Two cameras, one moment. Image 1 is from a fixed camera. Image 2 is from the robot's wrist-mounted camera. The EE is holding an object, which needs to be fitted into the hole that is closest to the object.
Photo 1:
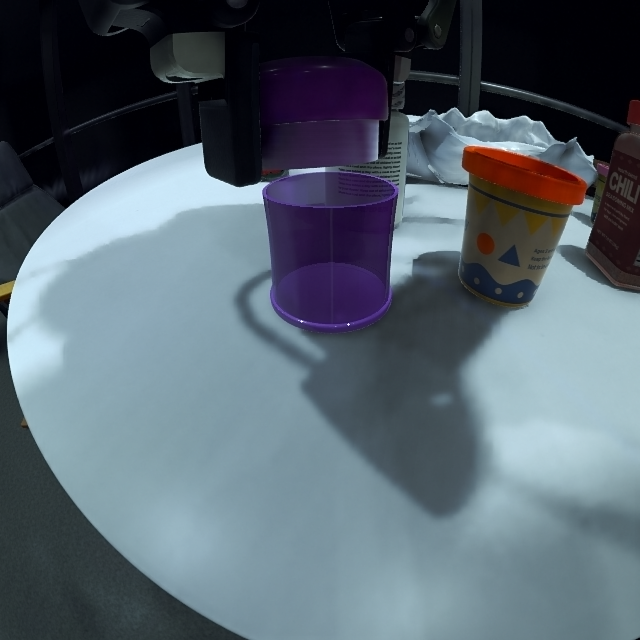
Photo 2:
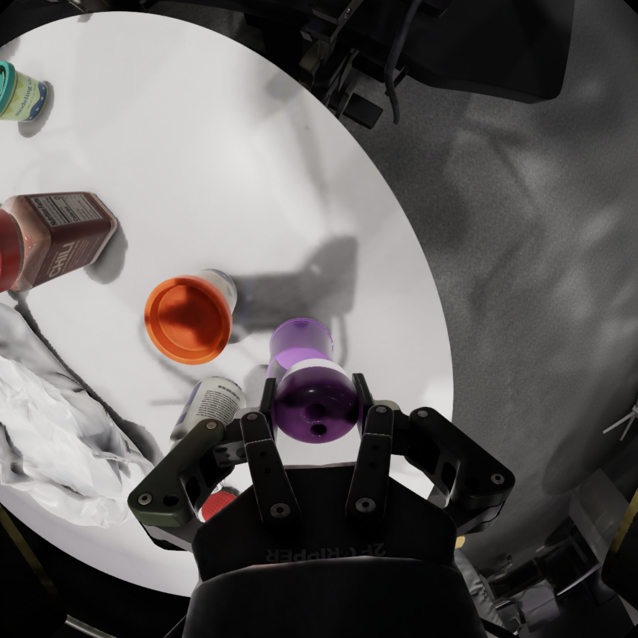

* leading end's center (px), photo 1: (310, 159)
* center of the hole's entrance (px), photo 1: (330, 186)
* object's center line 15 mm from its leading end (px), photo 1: (306, 110)
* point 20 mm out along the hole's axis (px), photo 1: (329, 125)
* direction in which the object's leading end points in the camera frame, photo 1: [0.06, 0.81, 0.58]
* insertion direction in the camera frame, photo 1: [0.02, 0.77, 0.63]
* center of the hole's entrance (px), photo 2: (301, 377)
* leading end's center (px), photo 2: (315, 387)
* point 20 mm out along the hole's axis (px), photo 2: (302, 397)
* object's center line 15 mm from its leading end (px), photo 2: (316, 403)
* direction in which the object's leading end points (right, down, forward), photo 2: [-0.04, -0.43, 0.90]
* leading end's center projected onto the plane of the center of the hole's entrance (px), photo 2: (314, 377)
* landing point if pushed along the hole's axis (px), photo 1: (311, 190)
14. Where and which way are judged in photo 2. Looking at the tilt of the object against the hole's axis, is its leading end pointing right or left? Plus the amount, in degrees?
1° right
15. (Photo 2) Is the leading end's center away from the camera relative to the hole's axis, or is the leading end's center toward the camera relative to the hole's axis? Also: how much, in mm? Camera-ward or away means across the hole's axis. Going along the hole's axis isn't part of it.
0.4 mm away
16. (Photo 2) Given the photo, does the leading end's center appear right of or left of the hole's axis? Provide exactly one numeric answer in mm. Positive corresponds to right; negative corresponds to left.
7.7
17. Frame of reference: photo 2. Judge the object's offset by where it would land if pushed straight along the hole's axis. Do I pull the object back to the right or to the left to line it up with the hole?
left
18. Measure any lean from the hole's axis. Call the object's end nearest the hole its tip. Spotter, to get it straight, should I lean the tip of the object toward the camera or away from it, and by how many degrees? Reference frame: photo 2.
Away from the camera, 4°
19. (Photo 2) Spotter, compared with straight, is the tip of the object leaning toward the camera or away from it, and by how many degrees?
Toward the camera, 4°
